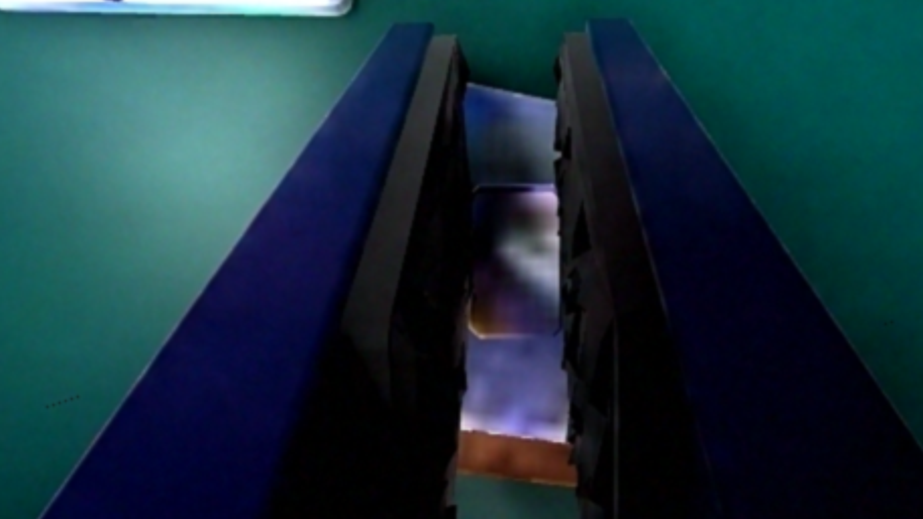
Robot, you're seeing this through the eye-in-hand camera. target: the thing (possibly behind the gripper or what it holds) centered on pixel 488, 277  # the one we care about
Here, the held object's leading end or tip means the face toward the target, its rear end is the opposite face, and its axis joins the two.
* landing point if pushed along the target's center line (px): (512, 255)
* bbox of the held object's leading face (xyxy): [468, 183, 563, 331]

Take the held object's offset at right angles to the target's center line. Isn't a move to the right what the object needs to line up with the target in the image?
No

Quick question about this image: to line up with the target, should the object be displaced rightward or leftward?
It should be displaced leftward.
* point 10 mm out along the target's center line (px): (491, 284)

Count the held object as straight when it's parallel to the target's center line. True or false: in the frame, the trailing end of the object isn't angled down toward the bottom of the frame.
False

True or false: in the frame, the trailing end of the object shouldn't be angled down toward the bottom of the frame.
True
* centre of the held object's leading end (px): (516, 258)

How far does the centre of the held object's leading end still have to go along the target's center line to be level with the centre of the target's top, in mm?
Unclear from nearly end-on: about 0 to 9 mm. A look from the side would help.

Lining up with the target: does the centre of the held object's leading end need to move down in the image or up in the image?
down

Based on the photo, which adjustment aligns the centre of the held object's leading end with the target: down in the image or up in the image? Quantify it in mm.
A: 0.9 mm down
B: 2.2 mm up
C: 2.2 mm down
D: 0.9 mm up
C
